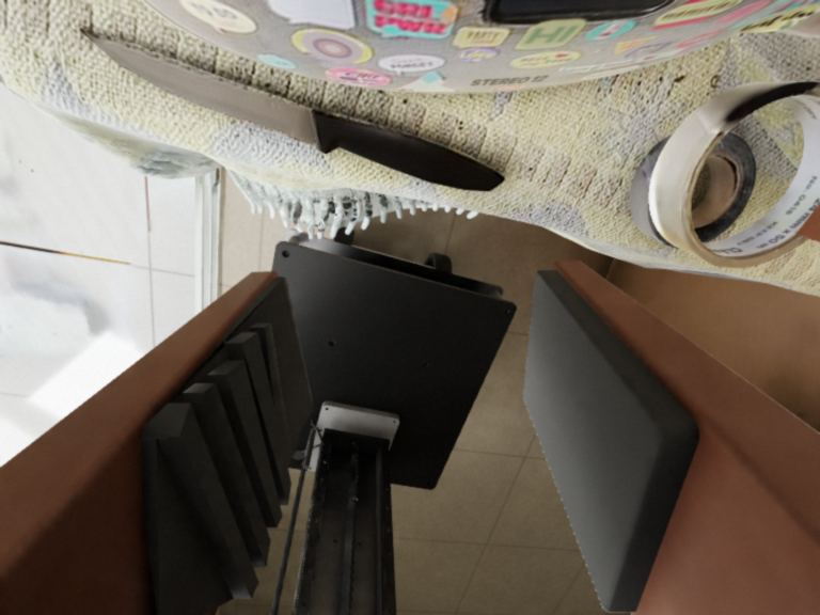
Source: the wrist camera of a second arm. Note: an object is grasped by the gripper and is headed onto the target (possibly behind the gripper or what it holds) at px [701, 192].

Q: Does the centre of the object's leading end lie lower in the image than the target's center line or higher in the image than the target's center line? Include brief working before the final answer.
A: Leading end at (729, 173), target at (701, 192)
Gap along the axis ≈ 12.0 mm
Pushed straight on, it lands at (713, 171)
Its miss has a component of 23.7 px up in the image
Scale that way ≈ 1.85 px/mm
Offset = 23.7 / 1.85 = 12.8 mm
Answer: Higher
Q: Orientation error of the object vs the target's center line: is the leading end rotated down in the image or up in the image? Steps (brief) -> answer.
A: Leading end at (729, 173)
20 mm back along its center line: (759, 180)
If it were straight, that would be at (760, 177)
The difference has a component of 2.4 px down in the image
At about 2.18 px/mm, that's 2.4 / 2.18 = 1.1 mm
Its rear end leans asin(1.1 / 20) = 3° that way, so its leading end points up in the image
Answer: Up
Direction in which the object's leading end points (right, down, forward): [-0.08, -0.47, 0.88]
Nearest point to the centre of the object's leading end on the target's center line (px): (717, 196)
